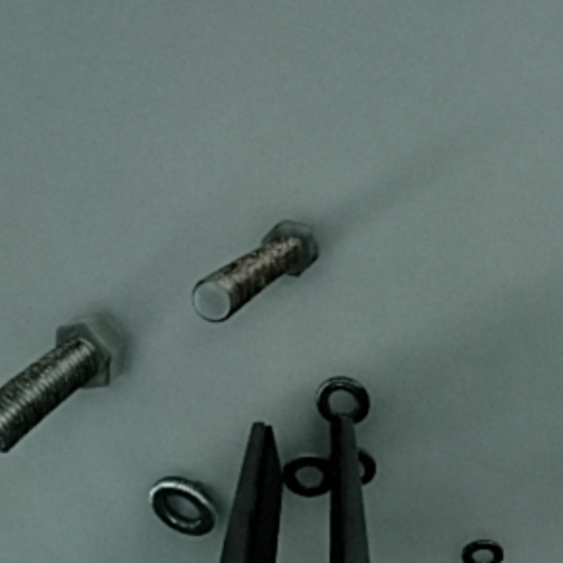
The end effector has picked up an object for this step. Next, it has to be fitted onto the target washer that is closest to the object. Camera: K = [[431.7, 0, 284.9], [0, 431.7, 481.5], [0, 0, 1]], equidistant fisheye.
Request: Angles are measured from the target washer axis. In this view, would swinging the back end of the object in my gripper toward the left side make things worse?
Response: No
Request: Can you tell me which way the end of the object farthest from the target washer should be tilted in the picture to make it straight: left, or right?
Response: Left
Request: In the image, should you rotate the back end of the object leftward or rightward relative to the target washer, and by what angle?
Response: Leftward, 11°
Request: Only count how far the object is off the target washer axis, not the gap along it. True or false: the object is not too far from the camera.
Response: True
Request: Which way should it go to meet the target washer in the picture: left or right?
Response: Right
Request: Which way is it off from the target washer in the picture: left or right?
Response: Left
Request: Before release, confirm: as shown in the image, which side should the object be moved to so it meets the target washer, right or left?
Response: Right
